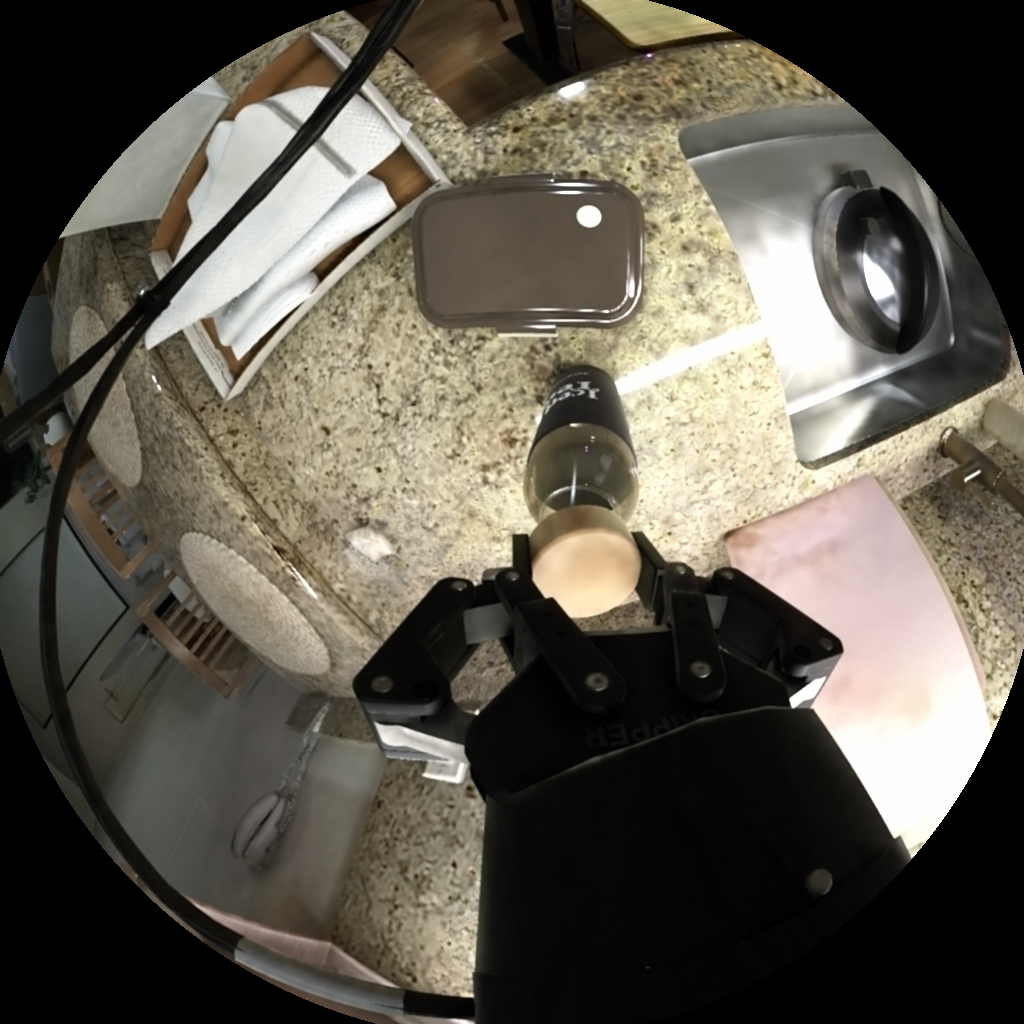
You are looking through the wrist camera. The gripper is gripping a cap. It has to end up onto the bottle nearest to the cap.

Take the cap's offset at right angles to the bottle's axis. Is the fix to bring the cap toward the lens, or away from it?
Toward the lens, 2.6 mm.

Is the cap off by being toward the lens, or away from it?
Away from the lens, 2.6 mm.

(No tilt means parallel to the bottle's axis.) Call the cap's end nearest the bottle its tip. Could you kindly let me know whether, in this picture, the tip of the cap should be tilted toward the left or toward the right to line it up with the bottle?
The tip should be tilted toward the right.

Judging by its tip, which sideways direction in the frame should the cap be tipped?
Right

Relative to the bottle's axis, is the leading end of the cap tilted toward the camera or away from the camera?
away

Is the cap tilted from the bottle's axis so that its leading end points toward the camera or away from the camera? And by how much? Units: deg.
away, 4 degrees

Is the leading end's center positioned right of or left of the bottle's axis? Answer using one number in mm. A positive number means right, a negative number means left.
0.7
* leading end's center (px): (578, 549)
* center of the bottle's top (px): (579, 520)
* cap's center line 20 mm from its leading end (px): (585, 577)
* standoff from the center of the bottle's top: 19.2 mm
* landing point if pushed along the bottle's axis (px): (580, 525)
